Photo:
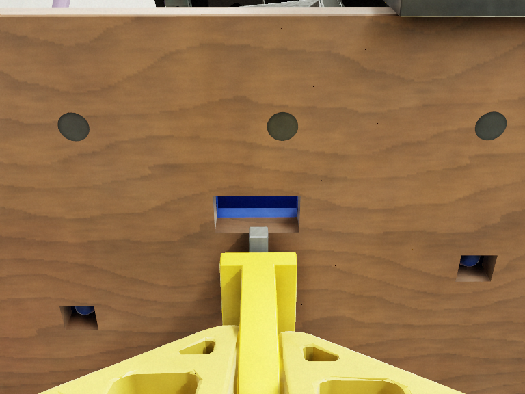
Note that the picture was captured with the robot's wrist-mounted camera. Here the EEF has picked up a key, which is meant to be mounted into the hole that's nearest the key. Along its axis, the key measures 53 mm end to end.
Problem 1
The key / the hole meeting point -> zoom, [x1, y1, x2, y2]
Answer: [140, 104, 430, 394]
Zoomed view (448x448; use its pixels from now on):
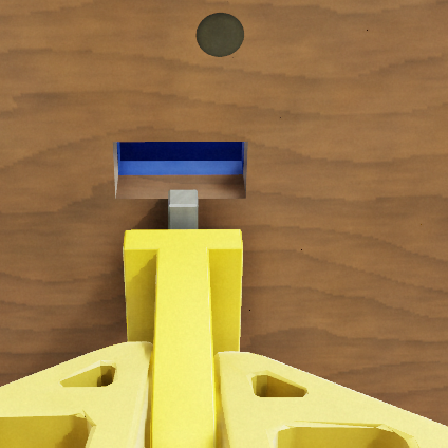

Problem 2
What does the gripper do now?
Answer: Move the key 10.6 mm toward the camera. Then guide it straight in.
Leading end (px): (183, 236)
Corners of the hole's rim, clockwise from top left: (113, 142), (247, 142), (245, 197), (116, 197)
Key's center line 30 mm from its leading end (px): (183, 395)
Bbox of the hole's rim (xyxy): [113, 142, 247, 197]
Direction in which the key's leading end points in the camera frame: [-0.01, -0.50, 0.86]
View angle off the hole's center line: 33 degrees

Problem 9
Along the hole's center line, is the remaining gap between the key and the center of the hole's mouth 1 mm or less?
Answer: Yes
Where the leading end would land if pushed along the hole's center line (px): (183, 233)
